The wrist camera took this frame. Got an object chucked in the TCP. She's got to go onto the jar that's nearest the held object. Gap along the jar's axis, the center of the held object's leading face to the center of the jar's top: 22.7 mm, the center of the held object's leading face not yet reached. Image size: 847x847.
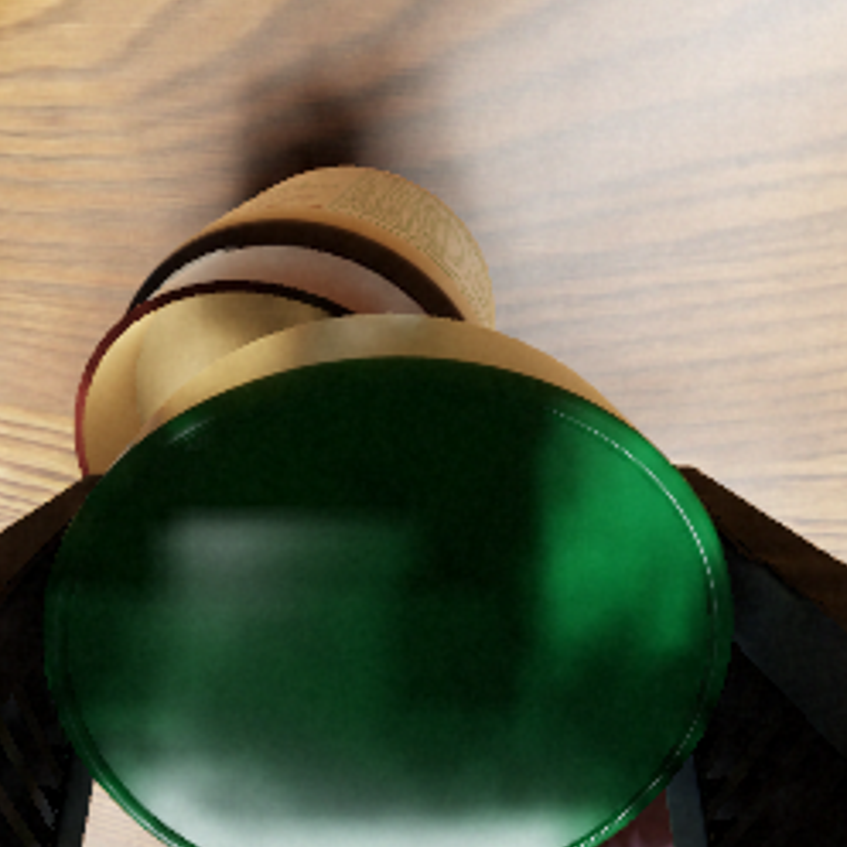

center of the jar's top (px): (258, 475)
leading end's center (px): (386, 596)
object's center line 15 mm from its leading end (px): (390, 667)
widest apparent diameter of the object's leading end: 571 px
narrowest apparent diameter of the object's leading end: 484 px
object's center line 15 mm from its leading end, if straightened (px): (365, 686)
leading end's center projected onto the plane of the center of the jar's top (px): (407, 495)
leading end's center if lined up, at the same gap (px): (206, 567)

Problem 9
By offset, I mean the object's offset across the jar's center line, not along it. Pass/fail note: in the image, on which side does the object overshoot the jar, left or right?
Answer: Right

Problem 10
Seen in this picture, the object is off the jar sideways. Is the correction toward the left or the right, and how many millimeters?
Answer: Toward the left, 21 mm

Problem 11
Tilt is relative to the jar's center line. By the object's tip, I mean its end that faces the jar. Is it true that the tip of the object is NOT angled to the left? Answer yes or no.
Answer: no

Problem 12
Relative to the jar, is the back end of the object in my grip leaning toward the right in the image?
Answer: Yes

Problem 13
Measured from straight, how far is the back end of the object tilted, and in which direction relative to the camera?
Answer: 13°, toward the camera

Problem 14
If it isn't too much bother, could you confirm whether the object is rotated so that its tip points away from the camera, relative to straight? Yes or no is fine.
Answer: Yes
